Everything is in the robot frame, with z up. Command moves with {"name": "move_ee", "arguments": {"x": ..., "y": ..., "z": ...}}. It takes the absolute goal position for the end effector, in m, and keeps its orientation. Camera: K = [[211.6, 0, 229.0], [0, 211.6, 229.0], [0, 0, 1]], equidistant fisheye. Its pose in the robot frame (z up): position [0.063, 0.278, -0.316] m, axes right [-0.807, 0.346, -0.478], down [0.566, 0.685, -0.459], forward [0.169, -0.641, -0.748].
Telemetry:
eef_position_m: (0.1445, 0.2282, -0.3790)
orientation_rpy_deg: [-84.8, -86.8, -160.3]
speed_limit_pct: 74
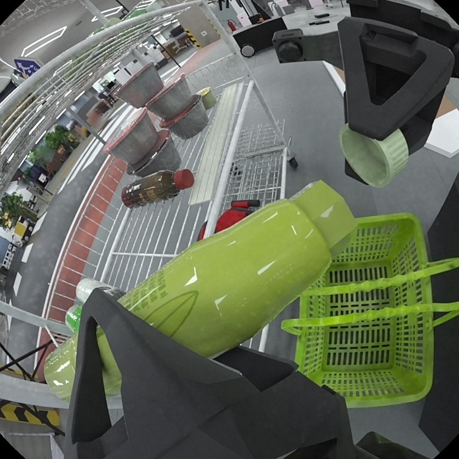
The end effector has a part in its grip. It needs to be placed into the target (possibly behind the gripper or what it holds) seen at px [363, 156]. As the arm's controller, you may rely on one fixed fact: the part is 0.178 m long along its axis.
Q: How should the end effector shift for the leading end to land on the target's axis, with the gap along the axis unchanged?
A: {"name": "move_ee", "arguments": {"x": 0.1445, "y": 0.2141, "z": -0.3826}}
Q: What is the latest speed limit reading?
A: 74%
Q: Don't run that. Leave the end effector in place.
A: {"name": "move_ee", "arguments": {"x": 0.1445, "y": 0.2282, "z": -0.3790}}
